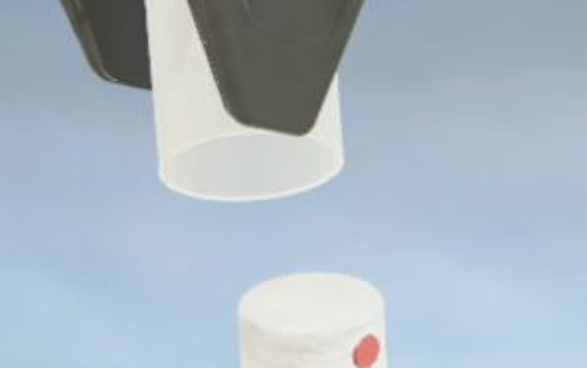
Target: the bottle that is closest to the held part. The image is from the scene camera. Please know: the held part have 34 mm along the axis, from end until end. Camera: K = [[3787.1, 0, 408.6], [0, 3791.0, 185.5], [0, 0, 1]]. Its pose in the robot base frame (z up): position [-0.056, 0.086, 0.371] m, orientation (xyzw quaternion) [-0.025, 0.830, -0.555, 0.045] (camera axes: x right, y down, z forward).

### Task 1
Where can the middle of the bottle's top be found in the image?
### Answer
x=310, y=299
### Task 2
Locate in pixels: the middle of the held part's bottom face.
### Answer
x=251, y=165
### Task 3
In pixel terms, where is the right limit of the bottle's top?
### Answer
x=383, y=294
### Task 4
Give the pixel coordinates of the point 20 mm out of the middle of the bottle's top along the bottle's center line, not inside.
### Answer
x=300, y=143
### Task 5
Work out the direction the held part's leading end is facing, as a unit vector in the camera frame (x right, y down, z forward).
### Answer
[0.06, 0.92, 0.38]
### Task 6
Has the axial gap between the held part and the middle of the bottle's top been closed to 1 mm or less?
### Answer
No
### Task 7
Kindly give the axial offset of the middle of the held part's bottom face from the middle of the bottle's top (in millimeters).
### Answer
13.6 mm
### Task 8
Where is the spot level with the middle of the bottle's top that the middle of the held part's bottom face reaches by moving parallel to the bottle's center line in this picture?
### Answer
x=258, y=269
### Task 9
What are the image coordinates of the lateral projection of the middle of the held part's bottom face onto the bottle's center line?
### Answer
x=303, y=193
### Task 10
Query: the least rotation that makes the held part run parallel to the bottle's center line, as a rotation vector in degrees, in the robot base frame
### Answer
[0, -1, 0]
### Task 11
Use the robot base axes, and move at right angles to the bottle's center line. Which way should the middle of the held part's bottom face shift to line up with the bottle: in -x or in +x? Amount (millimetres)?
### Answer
-x, 7.4 mm
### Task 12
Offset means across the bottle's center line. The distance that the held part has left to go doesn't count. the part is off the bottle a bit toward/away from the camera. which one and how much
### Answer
away, 9.7 mm
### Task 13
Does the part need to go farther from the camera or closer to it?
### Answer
Closer to the camera, by 9.7 mm.
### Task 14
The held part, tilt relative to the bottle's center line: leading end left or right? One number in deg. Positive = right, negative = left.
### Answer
1
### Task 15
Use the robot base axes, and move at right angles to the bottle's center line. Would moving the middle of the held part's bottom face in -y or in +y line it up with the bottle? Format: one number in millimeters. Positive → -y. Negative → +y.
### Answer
-8.7
